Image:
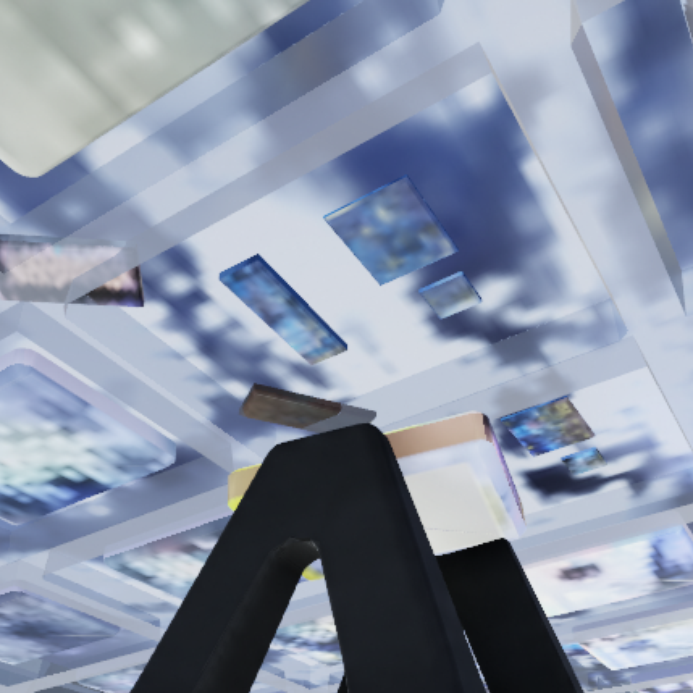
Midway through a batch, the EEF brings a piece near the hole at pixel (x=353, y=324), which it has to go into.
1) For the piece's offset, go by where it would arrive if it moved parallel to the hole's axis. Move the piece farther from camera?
No

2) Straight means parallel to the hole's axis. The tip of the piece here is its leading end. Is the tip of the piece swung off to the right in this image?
No.

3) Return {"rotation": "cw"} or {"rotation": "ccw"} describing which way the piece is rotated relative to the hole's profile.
{"rotation": "cw"}

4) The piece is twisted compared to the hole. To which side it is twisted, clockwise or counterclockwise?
Clockwise

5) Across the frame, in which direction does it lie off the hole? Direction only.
right

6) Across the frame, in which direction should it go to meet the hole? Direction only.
left
